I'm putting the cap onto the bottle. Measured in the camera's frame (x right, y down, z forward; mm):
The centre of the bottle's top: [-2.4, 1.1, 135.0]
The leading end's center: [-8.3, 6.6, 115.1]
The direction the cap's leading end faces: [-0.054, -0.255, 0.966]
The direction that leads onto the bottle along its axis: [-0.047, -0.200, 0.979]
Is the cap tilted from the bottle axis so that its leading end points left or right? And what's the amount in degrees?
0°

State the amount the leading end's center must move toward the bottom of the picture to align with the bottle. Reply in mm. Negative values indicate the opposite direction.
-1.4

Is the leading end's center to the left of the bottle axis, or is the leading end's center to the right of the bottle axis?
Left

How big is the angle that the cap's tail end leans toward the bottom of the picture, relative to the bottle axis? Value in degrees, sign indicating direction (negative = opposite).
+3
